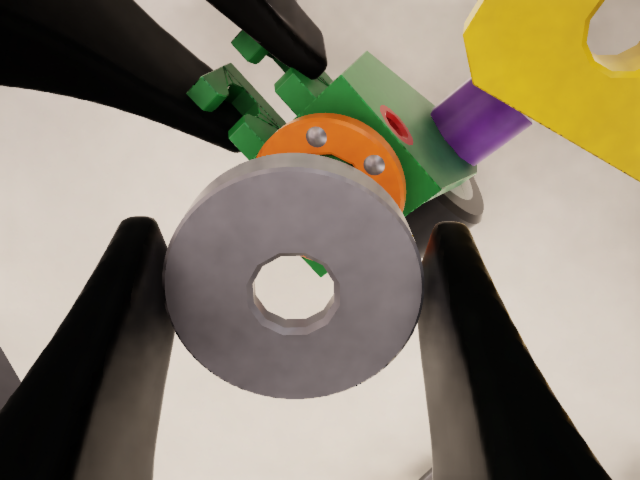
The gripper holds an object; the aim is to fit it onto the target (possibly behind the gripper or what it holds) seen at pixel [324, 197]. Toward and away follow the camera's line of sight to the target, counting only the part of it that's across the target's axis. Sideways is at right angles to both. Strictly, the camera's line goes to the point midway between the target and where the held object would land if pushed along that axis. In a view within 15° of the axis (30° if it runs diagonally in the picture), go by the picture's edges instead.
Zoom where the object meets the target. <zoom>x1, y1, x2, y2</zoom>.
<zoom>140, 60, 530, 450</zoom>
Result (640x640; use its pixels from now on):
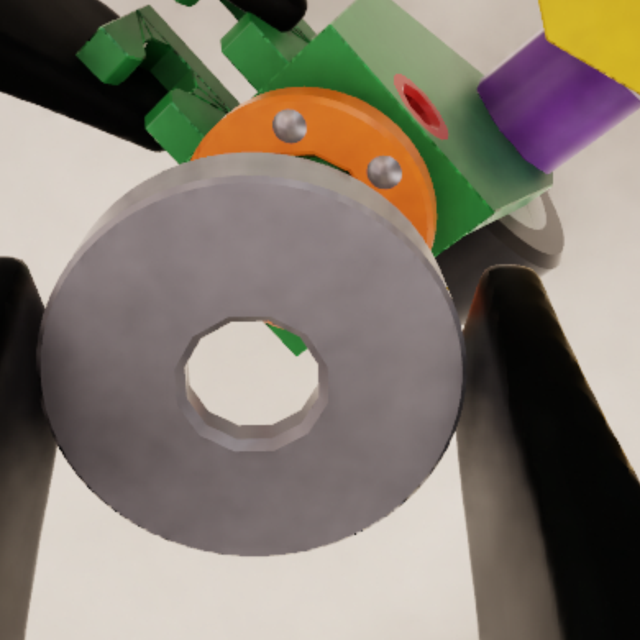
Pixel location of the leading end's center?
(255, 343)
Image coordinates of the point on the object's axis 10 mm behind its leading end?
(251, 384)
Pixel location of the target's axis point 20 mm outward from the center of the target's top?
(267, 282)
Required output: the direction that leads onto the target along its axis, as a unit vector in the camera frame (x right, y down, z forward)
[0.24, -0.45, 0.86]
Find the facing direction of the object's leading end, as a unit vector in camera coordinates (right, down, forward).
[0.00, -0.39, 0.92]
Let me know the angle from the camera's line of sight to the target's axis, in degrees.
27°
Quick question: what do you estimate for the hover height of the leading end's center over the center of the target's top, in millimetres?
36 mm
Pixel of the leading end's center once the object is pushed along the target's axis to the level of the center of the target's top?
(320, 228)
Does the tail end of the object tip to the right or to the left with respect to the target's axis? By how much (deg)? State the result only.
Right, 10°
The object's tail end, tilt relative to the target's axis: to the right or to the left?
Right
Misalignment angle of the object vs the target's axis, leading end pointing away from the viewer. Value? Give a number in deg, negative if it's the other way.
11
